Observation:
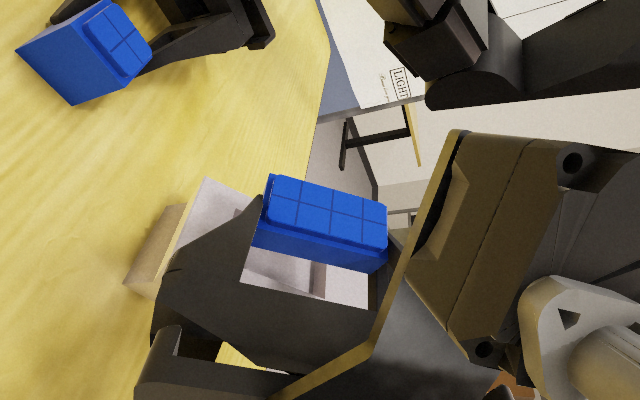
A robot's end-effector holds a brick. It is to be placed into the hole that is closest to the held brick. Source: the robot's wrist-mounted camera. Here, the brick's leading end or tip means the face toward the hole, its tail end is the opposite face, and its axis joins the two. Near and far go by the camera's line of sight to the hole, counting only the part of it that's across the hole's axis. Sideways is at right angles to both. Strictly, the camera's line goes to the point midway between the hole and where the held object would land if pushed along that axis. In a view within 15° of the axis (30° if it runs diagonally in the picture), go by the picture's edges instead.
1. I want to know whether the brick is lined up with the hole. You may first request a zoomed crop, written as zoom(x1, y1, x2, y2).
zoom(150, 120, 390, 360)
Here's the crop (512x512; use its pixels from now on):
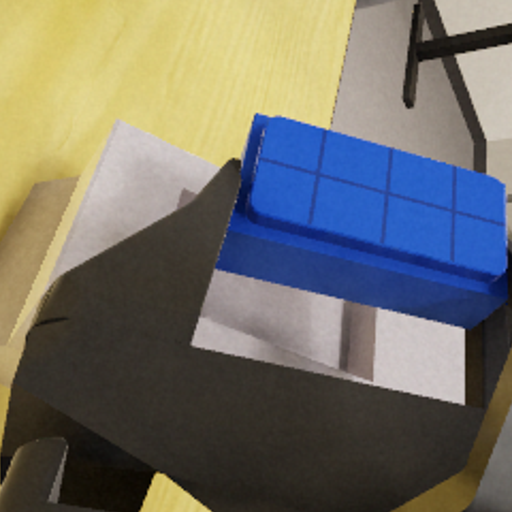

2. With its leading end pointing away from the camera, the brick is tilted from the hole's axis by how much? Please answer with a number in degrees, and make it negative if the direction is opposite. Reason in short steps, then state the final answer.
If it were straight, the brick would be seen about 47° from end-on
It's seen about 33° from end-on
Its tail end leans 47 - 33 = 14° nearer to the camera, so its leading end points further from the camera
Final answer: 14

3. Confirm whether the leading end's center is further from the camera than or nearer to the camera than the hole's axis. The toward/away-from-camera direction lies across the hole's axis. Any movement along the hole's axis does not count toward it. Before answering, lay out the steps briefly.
Leading end at [353, 242], hole at [278, 285]
Gap along the axis ≈ 37.6 mm
Pushed straight in, it lands at [277, 306]
Its miss has a component of 13.6 px nearer to the camera
Scale that way ≈ 2.76 px/mm
Offset = 13.6 / 2.76 = 4.9 mm
Final answer: nearer

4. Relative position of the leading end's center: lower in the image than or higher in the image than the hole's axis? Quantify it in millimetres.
lower, 4.3 mm

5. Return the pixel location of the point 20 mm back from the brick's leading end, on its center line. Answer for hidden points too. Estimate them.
[381, 202]

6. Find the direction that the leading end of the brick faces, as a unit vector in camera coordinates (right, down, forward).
[-0.32, 0.53, 0.78]

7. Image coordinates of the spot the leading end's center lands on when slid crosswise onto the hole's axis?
[352, 220]
